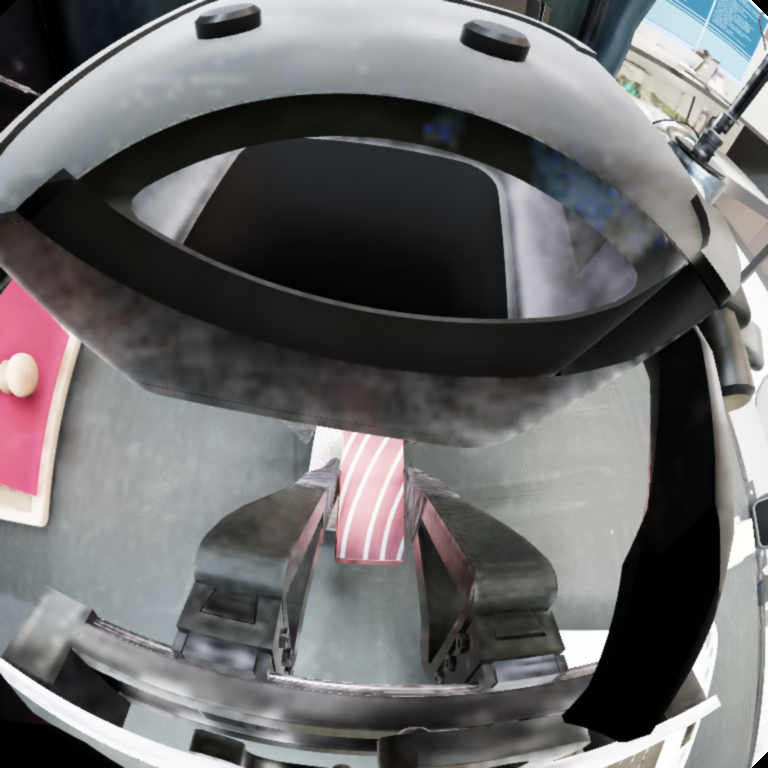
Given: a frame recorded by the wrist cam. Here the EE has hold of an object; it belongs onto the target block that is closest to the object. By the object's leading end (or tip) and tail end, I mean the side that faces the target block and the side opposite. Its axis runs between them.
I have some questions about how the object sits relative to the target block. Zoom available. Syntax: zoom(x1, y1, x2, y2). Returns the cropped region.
zoom(270, 340, 540, 610)
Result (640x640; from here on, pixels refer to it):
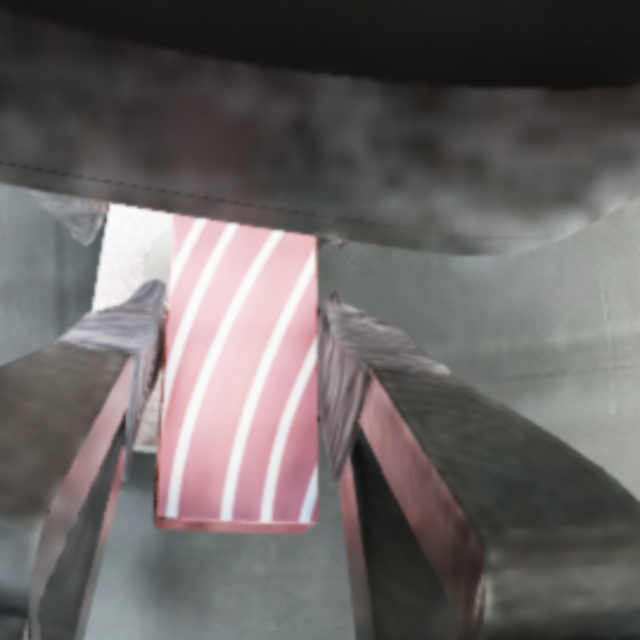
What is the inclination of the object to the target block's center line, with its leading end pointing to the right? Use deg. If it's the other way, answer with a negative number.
-4
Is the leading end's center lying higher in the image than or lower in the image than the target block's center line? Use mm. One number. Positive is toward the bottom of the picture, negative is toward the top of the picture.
12
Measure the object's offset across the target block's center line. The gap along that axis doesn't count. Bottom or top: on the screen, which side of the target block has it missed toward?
bottom
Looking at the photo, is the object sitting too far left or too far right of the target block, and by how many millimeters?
Too far right, 8 mm
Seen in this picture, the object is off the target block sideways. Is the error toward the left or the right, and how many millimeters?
Toward the right, 8 mm
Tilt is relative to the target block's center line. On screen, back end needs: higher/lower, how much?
Lower, 12°
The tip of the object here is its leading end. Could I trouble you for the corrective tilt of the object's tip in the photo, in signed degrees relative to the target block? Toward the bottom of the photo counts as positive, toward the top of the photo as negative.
-12°
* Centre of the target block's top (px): [191, 270]
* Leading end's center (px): [237, 320]
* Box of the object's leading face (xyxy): [152, 138, 310, 536]
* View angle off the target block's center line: 15°
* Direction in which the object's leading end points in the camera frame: [-0.16, 0.62, 0.77]
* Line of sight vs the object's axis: 25°
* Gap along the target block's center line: 13 mm
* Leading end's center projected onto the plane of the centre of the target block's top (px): [233, 334]
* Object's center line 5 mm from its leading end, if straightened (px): [239, 313]
